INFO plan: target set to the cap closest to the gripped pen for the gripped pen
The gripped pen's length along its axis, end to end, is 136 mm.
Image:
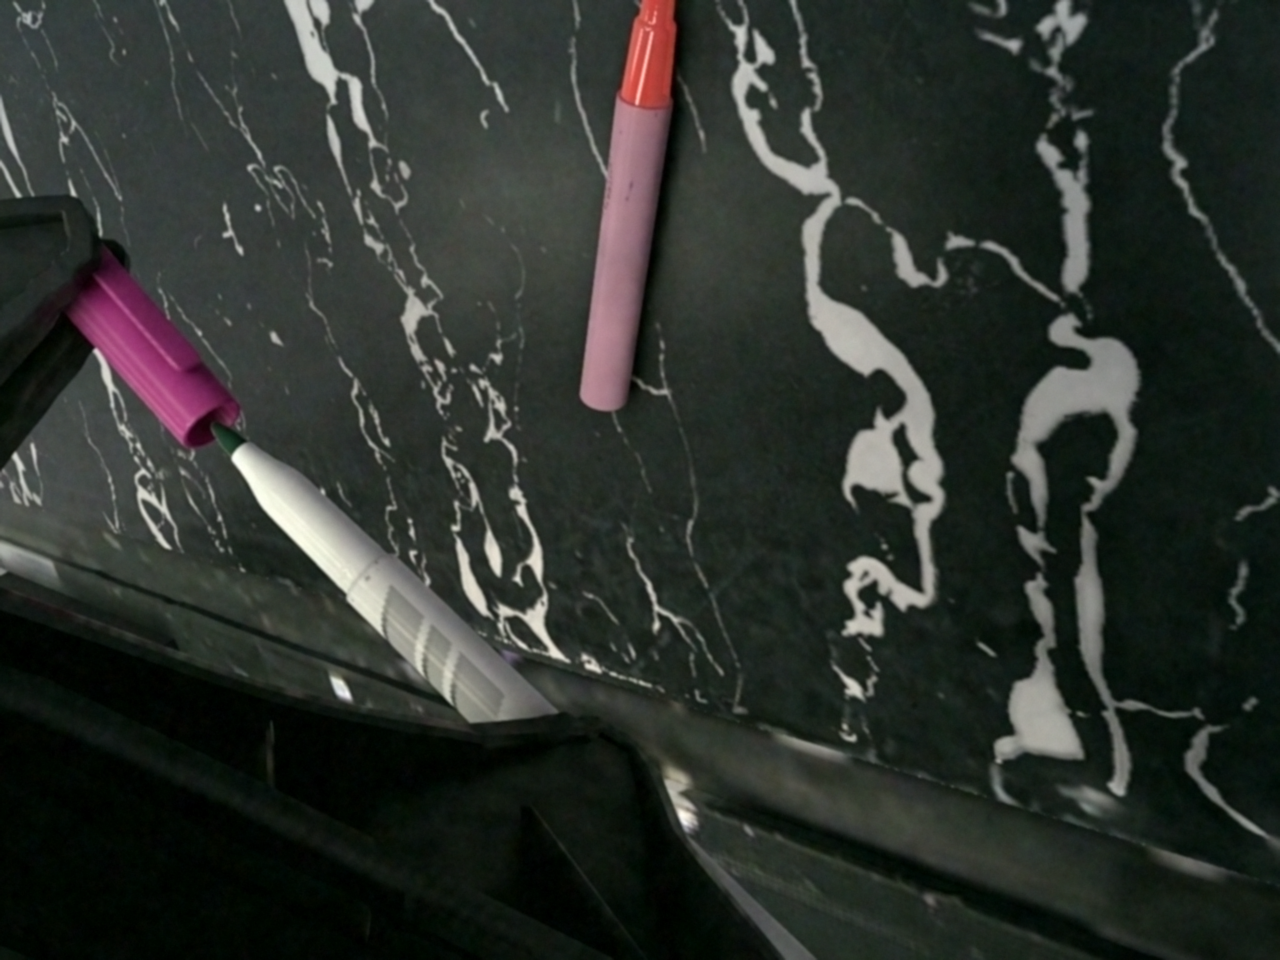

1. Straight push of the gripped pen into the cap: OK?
Not yet. Tilt the gripped pen's rear end 4 degrees to the left, pivoting on its leading end. Then guide it straight in.

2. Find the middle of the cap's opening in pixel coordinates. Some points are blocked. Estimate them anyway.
(212, 425)

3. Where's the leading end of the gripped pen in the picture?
(212, 423)

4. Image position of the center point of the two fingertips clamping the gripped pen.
(529, 739)

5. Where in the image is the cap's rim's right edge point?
(235, 406)

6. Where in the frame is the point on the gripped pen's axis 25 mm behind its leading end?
(320, 528)

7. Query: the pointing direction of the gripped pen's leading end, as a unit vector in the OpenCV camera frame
[-0.73, -0.66, 0.17]

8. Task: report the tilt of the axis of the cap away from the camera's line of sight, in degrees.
65

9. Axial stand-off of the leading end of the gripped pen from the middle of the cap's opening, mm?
0.2 mm

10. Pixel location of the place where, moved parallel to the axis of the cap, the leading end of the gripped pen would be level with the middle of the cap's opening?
(211, 422)

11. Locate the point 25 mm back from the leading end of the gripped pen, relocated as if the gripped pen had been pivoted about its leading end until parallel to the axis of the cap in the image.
(312, 535)
